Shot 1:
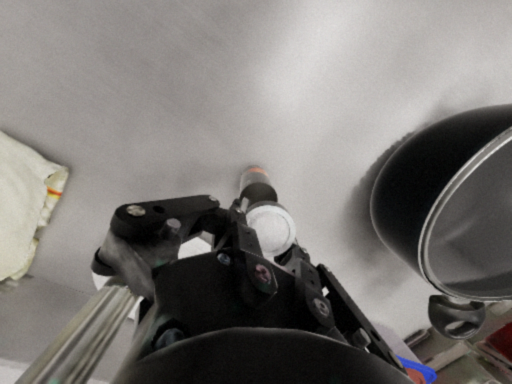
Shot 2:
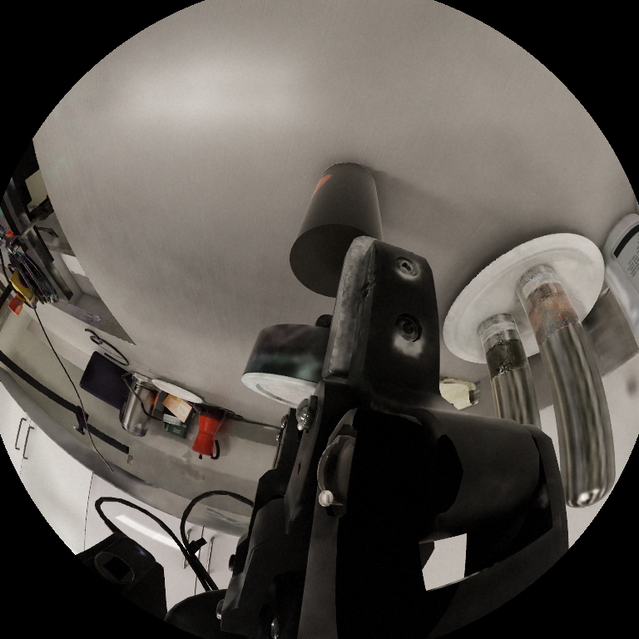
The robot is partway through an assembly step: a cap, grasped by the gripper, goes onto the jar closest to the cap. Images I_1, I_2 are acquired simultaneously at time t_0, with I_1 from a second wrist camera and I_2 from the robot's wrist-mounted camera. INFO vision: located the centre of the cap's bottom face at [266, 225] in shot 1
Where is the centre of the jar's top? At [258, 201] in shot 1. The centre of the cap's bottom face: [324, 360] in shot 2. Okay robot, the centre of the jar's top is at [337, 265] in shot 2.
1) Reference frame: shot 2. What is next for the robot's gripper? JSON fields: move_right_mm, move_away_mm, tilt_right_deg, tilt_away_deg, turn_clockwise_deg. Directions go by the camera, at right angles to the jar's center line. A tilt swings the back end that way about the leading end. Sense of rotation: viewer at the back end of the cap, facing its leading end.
{"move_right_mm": -0.2, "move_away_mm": 3.5, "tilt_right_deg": 5, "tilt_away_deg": -6, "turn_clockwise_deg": 0}
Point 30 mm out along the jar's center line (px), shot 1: [261, 214]
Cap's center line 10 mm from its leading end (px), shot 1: [267, 230]
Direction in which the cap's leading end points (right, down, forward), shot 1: [0.01, -0.22, 0.97]
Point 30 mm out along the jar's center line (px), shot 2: [329, 325]
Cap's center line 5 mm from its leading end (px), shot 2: [320, 377]
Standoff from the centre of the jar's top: 45 mm
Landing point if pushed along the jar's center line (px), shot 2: [338, 259]
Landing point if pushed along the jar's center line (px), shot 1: [261, 202]
